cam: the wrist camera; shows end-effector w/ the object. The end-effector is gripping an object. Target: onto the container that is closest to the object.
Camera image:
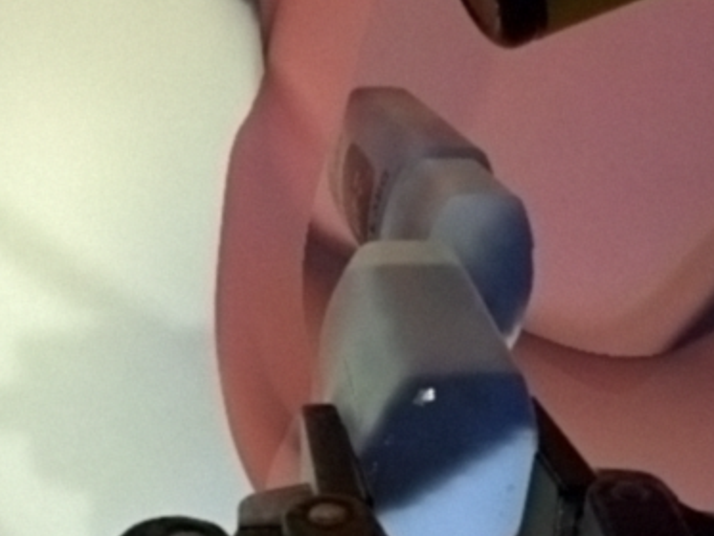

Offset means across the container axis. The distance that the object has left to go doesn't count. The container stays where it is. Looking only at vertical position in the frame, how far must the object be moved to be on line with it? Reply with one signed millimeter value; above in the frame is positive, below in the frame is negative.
+5.5 mm
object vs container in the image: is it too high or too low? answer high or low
low
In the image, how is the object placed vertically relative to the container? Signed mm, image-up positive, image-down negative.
-5.5 mm
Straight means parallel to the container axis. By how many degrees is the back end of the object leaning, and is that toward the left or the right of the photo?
2°, toward the left.
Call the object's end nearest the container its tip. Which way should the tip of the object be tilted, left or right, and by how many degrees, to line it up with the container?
Left, 2 degrees
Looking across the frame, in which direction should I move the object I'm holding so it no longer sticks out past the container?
To the right.
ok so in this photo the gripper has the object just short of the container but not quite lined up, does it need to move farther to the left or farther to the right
farther to the right
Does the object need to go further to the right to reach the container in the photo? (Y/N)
Y
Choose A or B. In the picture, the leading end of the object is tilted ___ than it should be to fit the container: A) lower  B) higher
B
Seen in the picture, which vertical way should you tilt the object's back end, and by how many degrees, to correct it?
Up, 5°
